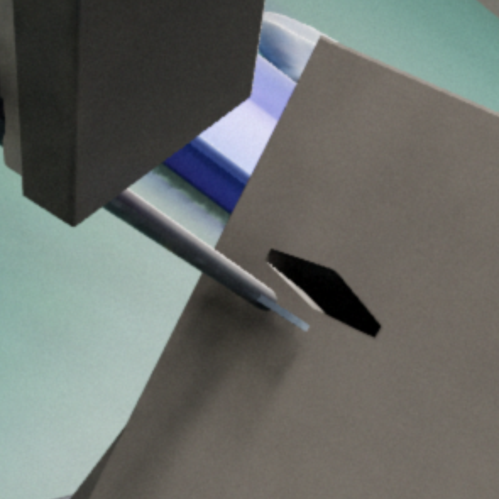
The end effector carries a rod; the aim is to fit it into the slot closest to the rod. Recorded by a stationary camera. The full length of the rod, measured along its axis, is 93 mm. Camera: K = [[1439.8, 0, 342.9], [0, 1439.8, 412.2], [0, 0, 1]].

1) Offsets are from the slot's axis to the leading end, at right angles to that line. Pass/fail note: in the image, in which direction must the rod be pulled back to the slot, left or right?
Right

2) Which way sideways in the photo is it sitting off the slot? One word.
left

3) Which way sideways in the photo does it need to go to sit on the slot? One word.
right

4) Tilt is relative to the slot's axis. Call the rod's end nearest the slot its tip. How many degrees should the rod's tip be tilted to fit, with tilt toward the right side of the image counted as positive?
-3°

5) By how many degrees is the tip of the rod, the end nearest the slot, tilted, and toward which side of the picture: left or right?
3° to the right

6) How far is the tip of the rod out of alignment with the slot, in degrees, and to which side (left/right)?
3 degrees, right

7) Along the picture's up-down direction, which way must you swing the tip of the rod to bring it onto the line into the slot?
Upward

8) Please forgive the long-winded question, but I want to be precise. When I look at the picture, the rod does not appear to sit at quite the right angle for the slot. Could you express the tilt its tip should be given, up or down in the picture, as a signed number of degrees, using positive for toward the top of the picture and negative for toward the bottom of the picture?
+2°

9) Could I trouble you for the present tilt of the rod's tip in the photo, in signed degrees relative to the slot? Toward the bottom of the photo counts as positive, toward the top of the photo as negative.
+2°

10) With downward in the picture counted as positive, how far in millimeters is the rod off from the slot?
+1.5 mm
